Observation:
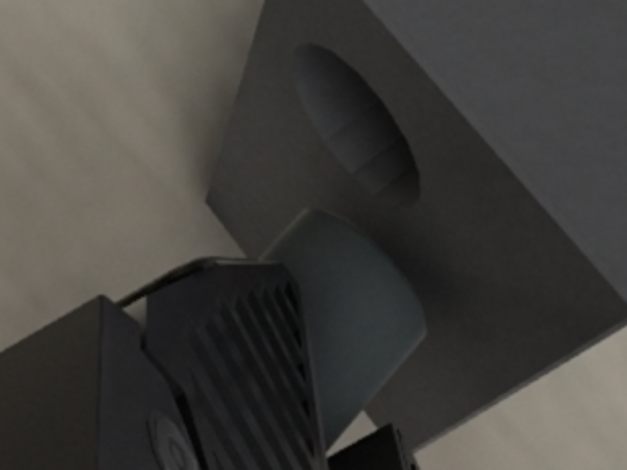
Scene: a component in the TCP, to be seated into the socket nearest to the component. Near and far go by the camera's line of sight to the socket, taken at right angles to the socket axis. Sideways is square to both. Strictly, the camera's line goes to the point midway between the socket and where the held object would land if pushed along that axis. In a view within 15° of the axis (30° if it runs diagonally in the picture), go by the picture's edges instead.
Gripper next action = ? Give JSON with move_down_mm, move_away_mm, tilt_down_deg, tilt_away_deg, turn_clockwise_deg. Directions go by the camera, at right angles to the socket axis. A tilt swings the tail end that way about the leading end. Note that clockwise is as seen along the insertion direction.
{"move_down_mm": -12.4, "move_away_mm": -12.3, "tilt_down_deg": -7, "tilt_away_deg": -1, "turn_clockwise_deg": 0}
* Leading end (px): (367, 268)
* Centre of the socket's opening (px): (353, 125)
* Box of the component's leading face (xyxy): [305, 203, 433, 333]
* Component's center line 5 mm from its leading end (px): (335, 300)
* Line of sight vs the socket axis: 68 degrees
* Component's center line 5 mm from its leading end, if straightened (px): (332, 296)
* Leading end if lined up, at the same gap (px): (326, 145)
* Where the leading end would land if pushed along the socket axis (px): (392, 248)
